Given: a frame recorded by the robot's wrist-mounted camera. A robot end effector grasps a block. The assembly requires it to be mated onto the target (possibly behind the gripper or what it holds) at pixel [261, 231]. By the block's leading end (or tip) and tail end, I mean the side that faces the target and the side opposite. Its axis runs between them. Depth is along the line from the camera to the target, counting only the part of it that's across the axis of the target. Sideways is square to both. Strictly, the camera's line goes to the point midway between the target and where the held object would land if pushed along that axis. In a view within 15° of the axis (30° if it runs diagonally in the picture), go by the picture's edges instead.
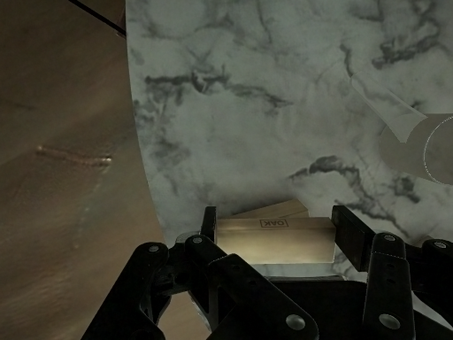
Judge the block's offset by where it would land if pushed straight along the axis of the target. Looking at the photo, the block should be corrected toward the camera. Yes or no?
No
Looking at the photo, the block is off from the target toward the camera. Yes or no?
Yes
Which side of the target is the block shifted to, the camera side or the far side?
The camera side, 4 mm.
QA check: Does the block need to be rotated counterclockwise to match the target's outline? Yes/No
Yes
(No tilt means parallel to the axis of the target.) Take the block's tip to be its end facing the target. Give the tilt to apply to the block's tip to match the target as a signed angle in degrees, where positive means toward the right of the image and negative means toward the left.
-5°
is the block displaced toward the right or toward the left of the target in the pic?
toward the right
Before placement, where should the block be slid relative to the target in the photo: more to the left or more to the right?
It should be slid more to the left.
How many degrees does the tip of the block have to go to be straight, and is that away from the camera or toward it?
3°, away from the camera
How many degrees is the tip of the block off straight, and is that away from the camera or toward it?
3°, toward the camera
